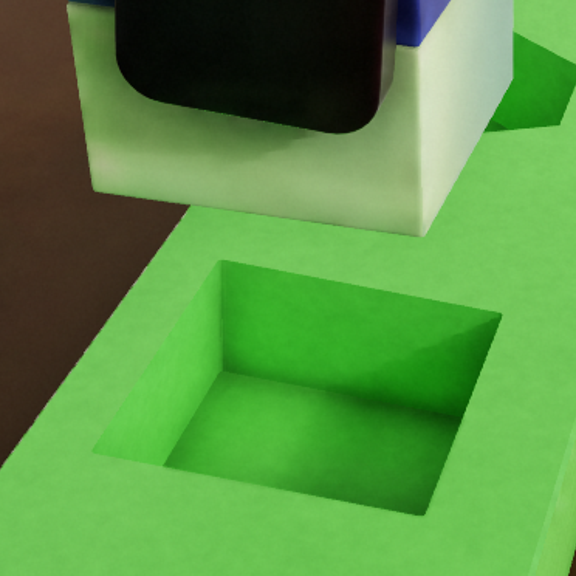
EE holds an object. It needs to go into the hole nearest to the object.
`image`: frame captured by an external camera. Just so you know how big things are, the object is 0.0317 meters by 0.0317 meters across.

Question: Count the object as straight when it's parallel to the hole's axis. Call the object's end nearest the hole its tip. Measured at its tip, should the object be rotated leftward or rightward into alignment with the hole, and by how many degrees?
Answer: Leftward, 4°
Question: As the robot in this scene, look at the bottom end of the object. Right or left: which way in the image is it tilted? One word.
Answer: right
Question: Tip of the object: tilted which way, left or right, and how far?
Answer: 4° to the right
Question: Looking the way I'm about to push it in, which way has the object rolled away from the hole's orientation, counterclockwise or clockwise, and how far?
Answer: Clockwise, 2°.
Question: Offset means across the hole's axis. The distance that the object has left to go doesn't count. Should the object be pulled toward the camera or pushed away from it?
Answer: pushed
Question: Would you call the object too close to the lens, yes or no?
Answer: Yes
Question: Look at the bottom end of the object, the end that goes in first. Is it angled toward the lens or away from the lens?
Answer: toward
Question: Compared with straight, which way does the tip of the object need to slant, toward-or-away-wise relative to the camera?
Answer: Away from the camera
